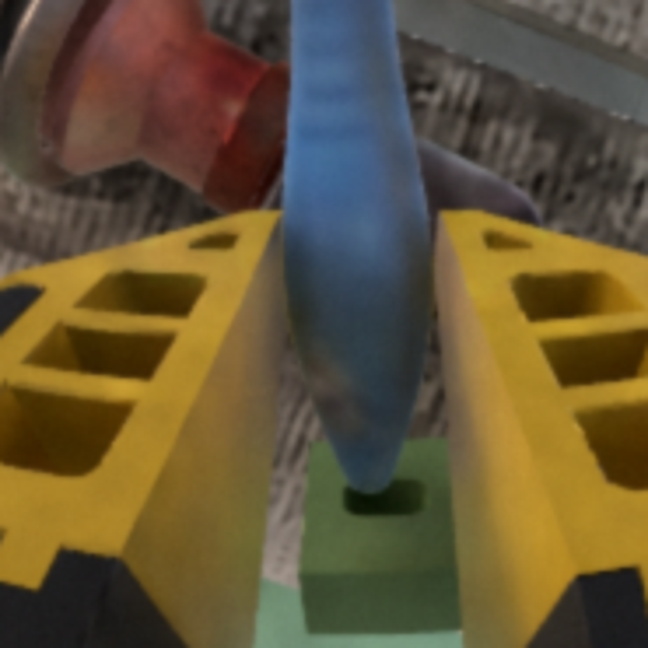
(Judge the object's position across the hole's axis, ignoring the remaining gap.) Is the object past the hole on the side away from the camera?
No
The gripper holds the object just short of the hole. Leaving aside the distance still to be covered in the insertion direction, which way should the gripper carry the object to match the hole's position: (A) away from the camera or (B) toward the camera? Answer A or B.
A
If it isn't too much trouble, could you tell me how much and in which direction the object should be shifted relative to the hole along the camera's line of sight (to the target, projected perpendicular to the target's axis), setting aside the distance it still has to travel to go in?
2.0 mm away from the camera
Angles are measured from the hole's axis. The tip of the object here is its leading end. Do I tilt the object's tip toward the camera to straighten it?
No.
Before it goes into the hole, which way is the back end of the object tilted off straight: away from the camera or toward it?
The back end is tilted 4° away from the camera.
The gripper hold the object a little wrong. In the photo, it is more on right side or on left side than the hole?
Left side
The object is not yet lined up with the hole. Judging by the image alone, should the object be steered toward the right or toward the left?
Toward the right
